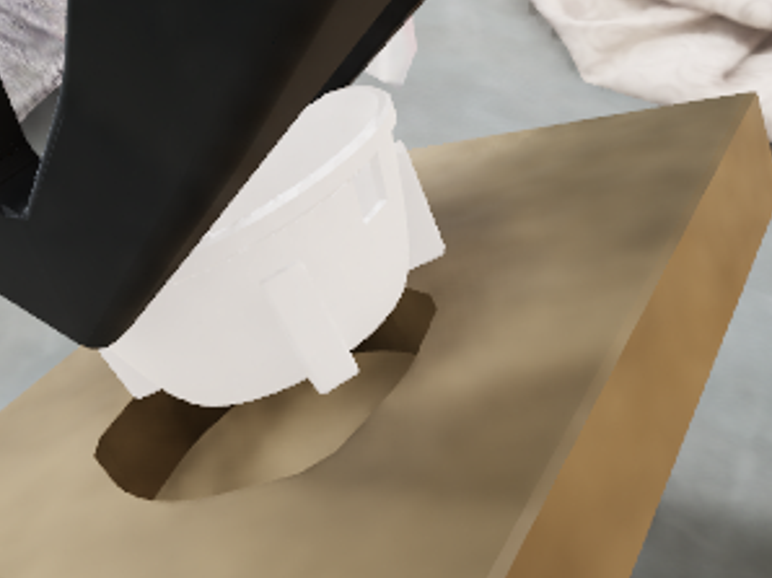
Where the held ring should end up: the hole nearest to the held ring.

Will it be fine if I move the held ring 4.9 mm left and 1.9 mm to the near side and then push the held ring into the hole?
No. Tilt the held ring's rear end 2° right, pivoting on its leading end. Then make that move, and push it straight in.
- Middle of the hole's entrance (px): [264, 374]
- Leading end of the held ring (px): [289, 320]
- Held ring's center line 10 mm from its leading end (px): [245, 241]
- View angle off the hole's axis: 64°
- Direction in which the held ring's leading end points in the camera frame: [0.42, 0.83, 0.37]
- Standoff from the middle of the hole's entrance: 3.3 mm
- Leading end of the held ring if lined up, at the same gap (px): [250, 349]
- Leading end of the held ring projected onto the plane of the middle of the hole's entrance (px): [302, 345]
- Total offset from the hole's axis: 5.3 mm
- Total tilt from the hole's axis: 2°
